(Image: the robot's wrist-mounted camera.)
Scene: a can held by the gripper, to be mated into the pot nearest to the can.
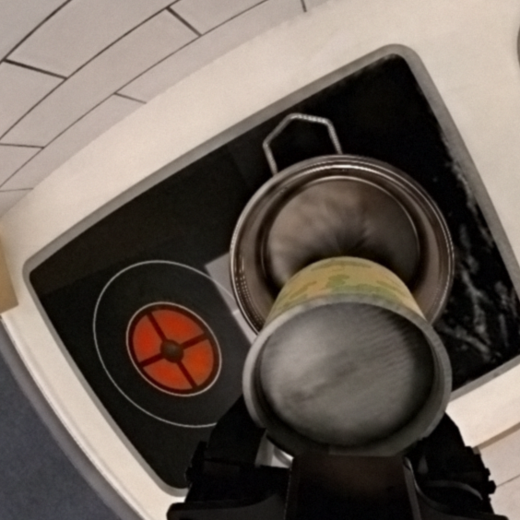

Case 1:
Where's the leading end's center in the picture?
(345, 328)
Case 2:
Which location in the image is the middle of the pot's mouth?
(342, 271)
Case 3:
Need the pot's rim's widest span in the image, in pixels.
212 px
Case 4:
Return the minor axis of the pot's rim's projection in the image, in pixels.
203 px
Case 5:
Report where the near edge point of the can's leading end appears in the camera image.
(344, 256)
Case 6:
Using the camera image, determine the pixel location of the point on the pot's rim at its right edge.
(448, 268)
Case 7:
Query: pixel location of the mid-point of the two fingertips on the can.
(339, 413)
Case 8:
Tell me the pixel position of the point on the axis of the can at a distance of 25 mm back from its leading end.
(346, 352)
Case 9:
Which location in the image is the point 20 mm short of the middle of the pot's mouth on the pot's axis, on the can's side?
(342, 284)
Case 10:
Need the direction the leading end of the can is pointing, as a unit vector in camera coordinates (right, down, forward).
[-0.01, -0.09, 1.00]
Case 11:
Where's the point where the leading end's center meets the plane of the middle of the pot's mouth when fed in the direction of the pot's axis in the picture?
(344, 326)
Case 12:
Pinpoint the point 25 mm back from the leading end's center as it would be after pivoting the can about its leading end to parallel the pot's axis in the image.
(345, 353)
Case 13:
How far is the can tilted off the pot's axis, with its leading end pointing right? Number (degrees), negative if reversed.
0
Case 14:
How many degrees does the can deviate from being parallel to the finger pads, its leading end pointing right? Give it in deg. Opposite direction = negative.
0
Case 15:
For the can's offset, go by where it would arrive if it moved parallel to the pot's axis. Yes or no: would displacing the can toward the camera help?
Yes
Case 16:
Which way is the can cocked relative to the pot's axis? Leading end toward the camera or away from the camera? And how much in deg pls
Away, 1°
